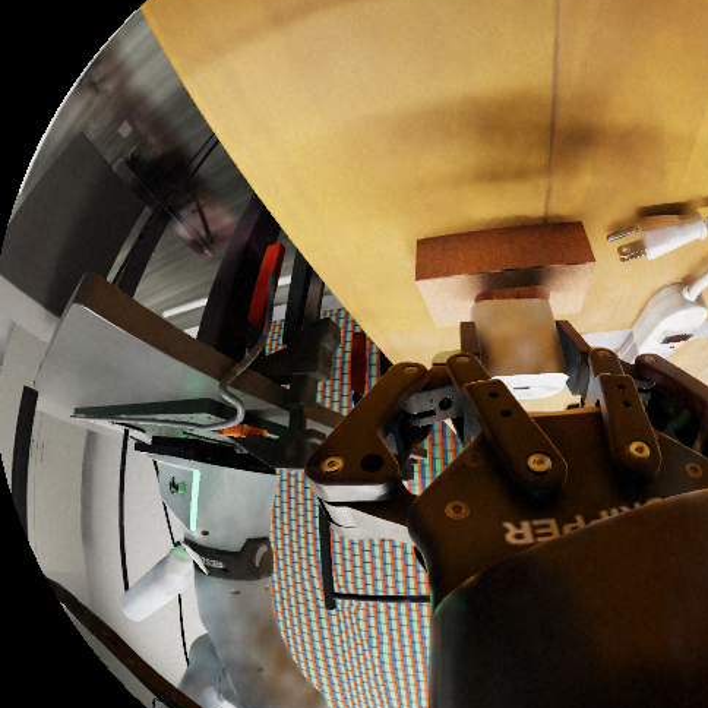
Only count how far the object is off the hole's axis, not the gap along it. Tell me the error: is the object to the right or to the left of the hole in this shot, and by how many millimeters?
To the left, 2.9 millimeters
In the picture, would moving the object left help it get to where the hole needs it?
No
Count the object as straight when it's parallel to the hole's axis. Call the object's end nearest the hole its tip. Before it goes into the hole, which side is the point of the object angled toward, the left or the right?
It's angled toward the left.
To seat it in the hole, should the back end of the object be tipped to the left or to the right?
left
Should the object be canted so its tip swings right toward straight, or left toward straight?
Right
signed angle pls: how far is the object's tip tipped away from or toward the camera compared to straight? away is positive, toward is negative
+7°
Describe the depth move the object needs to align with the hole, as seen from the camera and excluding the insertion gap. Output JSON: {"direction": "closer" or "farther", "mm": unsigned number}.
{"direction": "farther", "mm": 11.2}
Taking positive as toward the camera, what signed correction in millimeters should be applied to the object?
-11.2 mm
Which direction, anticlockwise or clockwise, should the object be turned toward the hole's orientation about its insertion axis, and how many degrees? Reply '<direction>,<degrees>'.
anticlockwise,9
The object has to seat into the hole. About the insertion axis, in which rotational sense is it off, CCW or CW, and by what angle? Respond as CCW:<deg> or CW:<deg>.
CW:9
